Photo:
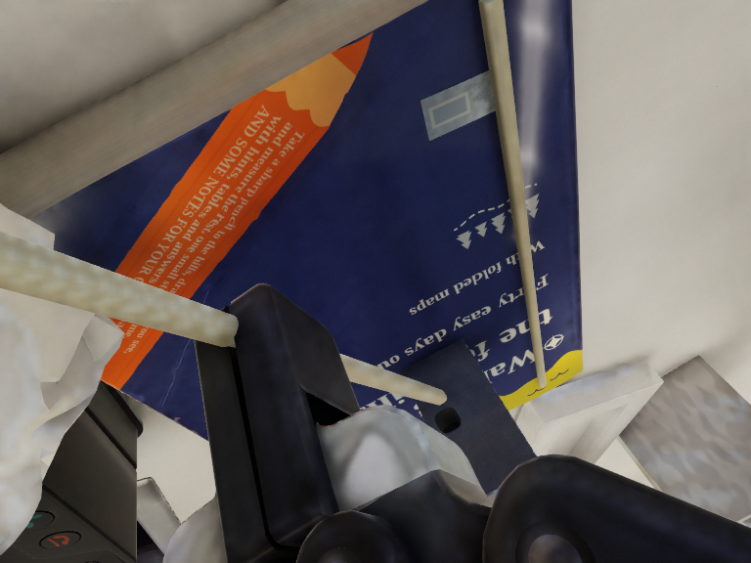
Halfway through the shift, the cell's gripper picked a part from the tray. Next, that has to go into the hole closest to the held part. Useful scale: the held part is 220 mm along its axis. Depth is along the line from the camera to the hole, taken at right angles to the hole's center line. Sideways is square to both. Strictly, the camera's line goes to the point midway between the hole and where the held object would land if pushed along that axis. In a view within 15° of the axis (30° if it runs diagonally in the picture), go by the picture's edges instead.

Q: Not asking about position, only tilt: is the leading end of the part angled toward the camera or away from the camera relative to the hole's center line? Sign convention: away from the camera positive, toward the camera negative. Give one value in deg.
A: +16
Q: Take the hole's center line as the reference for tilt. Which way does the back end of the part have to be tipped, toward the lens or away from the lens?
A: Away from the lens
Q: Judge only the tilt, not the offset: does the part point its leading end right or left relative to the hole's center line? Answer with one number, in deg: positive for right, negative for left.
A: +10
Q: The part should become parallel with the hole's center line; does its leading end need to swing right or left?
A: left
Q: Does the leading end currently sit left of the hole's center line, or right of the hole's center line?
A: right
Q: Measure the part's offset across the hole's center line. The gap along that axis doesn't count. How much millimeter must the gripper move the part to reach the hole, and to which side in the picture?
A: 1 mm to the left
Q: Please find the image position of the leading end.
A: [439, 397]
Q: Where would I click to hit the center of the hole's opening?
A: [447, 420]
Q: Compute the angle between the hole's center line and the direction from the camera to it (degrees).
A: 24°
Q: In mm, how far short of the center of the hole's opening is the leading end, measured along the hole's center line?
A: 20 mm
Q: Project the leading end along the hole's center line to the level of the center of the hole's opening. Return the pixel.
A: [450, 417]
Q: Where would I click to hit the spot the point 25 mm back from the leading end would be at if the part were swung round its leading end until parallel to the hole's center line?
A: [424, 367]
